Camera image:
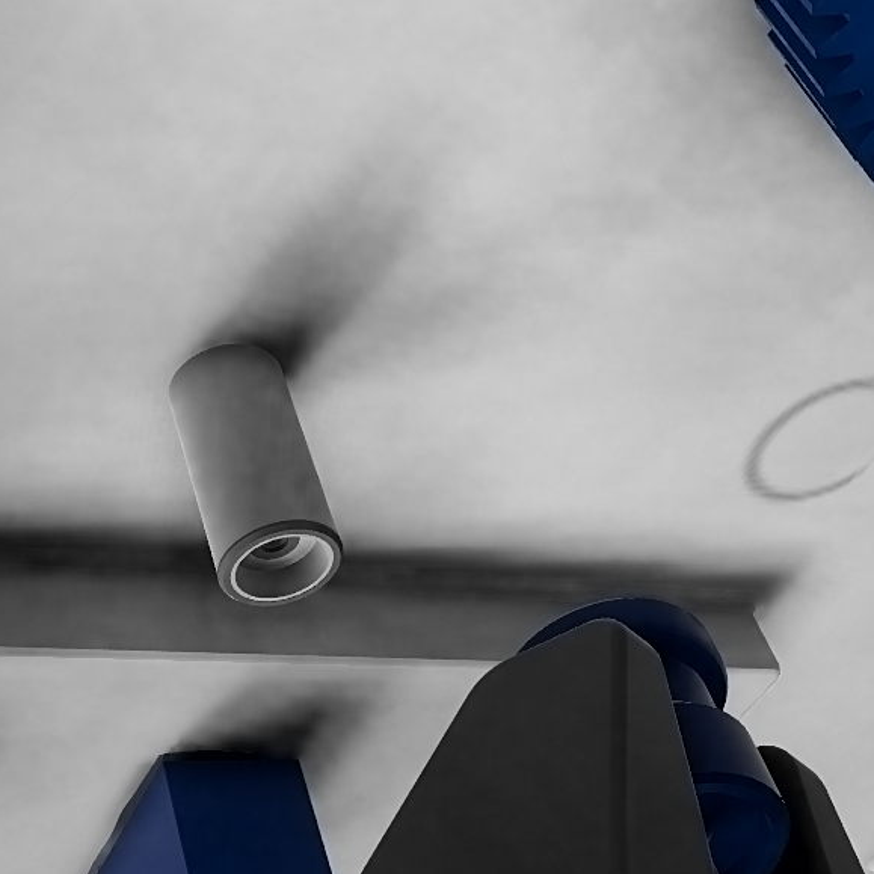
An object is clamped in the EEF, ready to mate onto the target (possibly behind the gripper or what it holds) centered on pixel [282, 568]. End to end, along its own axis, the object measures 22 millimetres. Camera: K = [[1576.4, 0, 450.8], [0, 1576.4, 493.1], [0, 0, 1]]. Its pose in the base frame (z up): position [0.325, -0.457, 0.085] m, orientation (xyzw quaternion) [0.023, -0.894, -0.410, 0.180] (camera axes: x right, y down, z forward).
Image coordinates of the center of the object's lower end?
[605, 680]

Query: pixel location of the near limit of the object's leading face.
[582, 600]

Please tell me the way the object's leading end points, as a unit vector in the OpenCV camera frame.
[-0.21, -0.59, 0.78]

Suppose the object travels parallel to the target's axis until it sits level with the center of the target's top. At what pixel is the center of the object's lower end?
[539, 532]

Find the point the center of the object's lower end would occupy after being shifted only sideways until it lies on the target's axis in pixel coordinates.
[332, 728]

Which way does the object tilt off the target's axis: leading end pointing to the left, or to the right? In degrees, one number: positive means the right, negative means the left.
2

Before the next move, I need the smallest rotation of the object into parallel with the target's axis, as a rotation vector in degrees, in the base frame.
[-13, -8, 0]

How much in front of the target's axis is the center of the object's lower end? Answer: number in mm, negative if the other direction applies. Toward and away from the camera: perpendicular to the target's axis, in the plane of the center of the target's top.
-6.6

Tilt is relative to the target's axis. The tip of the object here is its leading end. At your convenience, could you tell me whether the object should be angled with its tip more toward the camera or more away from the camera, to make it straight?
Toward

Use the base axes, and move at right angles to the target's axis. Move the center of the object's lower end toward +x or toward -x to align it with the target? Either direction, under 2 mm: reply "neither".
+x

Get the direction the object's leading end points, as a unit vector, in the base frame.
[-0.13, 0.22, -0.97]
